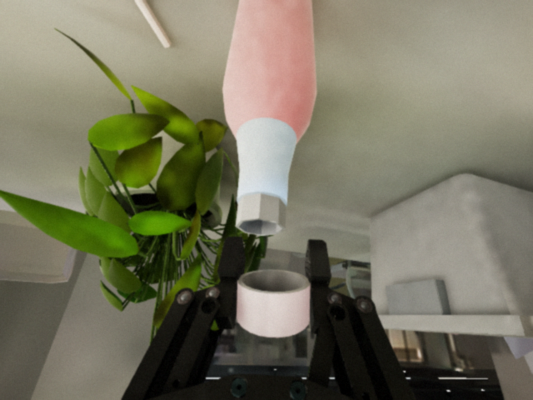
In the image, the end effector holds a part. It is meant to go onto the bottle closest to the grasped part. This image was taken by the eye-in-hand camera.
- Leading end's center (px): (273, 279)
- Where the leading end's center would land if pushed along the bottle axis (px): (276, 222)
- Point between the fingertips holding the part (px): (274, 256)
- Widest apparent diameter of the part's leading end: 73 px
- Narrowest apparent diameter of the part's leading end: 24 px
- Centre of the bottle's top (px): (260, 227)
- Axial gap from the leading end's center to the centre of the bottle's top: 26 mm
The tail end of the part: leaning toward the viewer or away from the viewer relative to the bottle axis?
Away
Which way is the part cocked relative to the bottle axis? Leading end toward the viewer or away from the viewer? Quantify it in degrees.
26° toward
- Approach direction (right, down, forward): [0.05, -0.90, 0.44]
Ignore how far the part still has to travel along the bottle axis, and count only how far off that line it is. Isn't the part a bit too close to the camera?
Yes
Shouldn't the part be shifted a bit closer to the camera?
No
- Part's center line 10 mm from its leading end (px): (273, 304)
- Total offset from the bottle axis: 12 mm
